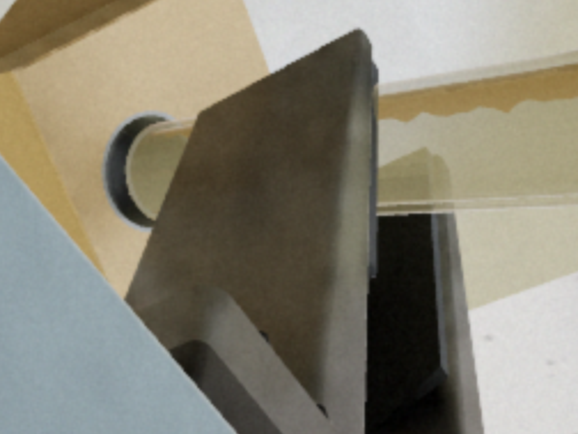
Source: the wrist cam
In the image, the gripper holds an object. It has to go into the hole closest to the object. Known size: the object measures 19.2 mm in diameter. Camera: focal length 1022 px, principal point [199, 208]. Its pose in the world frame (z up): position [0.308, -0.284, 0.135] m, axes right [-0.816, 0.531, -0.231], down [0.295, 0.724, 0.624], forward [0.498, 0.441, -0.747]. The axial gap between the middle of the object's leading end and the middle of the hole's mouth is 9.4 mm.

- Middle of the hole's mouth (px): [153, 171]
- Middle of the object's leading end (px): [167, 172]
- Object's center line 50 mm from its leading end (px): [362, 151]
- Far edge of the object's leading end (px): [207, 172]
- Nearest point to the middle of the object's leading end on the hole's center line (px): [181, 171]
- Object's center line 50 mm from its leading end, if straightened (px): [364, 172]
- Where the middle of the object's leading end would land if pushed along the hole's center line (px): [138, 172]
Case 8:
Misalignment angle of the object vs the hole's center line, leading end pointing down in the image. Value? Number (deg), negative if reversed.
+3.5
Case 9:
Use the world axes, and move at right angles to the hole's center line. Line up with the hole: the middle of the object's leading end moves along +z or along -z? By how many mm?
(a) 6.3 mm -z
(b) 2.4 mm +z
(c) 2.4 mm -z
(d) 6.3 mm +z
c
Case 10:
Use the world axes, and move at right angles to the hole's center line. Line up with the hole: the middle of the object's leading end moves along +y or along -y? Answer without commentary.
+y
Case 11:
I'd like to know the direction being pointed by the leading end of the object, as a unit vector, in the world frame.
[0.90, 0.05, -0.43]
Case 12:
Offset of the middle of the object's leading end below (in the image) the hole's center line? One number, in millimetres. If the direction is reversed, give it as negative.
+0.2
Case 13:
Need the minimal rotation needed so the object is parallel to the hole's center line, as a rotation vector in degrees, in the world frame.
[-1, 2, -2]
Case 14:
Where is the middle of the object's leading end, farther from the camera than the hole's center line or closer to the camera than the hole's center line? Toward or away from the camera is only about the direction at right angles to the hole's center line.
Closer
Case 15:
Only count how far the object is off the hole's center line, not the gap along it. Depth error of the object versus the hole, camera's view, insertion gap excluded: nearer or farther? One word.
nearer
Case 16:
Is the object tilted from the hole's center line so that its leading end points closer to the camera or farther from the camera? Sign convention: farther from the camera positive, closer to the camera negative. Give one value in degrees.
+0.3
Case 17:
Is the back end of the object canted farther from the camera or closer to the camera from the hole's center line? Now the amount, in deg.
Closer, 0.3 deg
